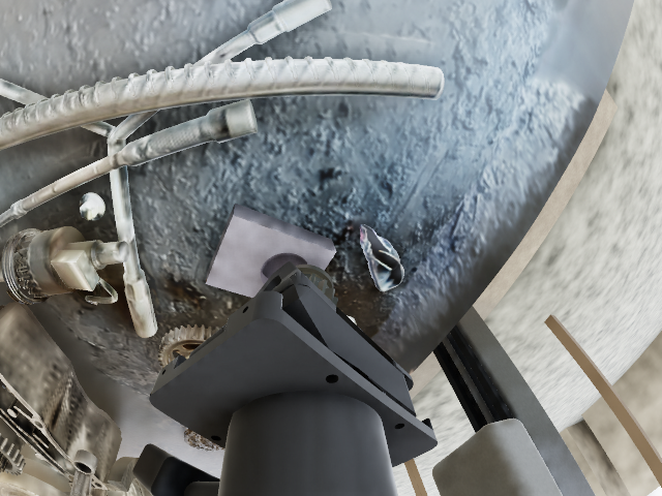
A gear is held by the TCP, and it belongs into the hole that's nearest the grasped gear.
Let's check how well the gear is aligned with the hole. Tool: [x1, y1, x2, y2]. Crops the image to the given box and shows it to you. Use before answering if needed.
[220, 180, 370, 330]
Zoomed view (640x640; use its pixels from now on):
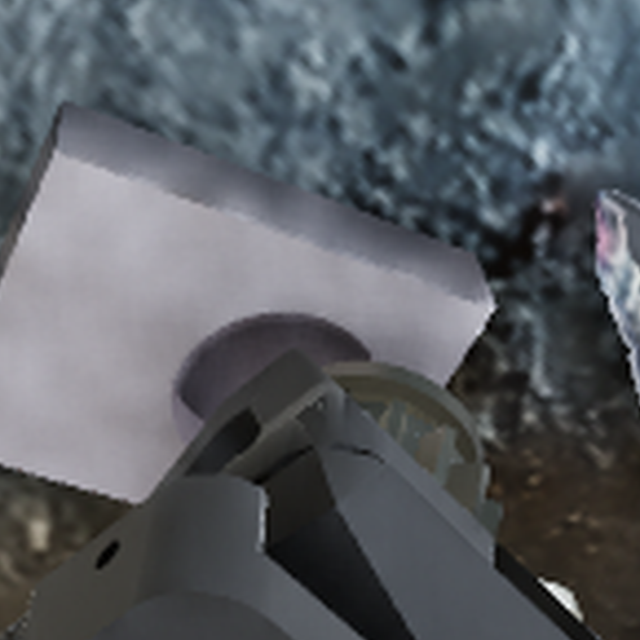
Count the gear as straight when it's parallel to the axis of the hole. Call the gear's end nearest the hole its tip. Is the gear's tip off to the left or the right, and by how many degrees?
The right, 22°
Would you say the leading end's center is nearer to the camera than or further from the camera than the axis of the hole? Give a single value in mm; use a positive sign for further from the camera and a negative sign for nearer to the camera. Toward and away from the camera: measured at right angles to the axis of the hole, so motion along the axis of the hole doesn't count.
4.8
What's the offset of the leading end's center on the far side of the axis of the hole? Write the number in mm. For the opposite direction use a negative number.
4.8
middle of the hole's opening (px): (276, 400)
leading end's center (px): (379, 441)
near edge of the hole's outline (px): (257, 314)
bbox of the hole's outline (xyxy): [170, 312, 381, 481]
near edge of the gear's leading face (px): (364, 360)
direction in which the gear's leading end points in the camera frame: [0.17, -0.59, 0.79]
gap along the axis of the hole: 7.9 mm
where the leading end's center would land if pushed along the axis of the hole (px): (371, 408)
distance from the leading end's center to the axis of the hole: 14.2 mm
